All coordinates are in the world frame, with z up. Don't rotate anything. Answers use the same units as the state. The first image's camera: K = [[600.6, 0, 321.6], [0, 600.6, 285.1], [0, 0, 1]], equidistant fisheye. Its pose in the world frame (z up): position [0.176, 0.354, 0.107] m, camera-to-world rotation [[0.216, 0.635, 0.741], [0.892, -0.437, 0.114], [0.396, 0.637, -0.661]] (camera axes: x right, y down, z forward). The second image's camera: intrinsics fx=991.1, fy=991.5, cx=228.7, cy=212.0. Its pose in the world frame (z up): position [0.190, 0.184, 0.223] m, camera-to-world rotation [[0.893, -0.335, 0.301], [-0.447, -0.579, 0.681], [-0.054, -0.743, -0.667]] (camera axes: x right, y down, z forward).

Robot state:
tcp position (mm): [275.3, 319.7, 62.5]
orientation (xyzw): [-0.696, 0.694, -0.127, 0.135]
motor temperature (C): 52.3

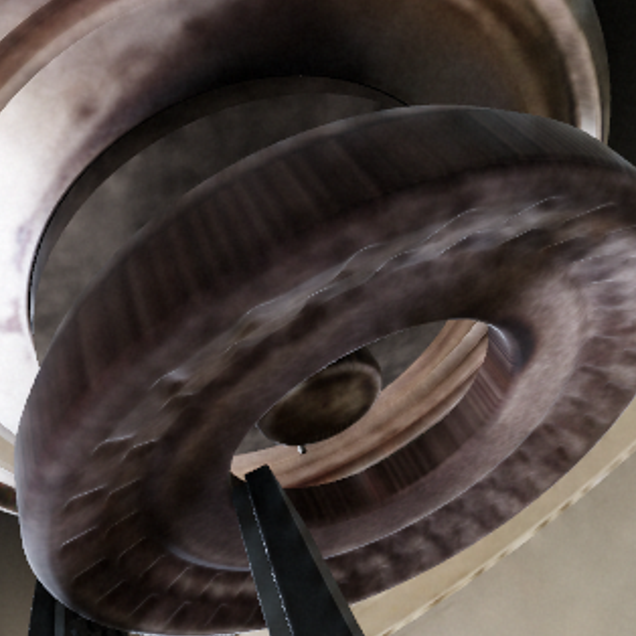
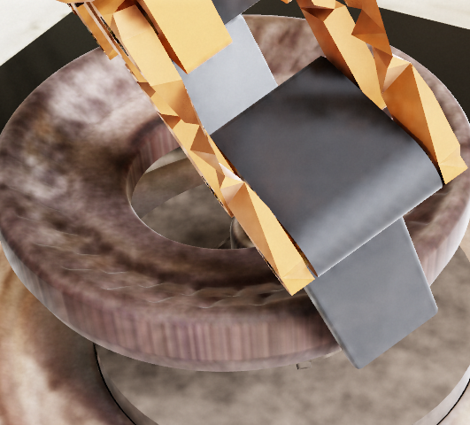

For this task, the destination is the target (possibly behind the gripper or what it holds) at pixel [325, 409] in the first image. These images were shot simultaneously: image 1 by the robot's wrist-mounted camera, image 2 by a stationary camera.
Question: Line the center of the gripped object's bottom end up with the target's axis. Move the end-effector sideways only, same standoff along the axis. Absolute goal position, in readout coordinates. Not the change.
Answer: [286.3, 313.7, 62.5]
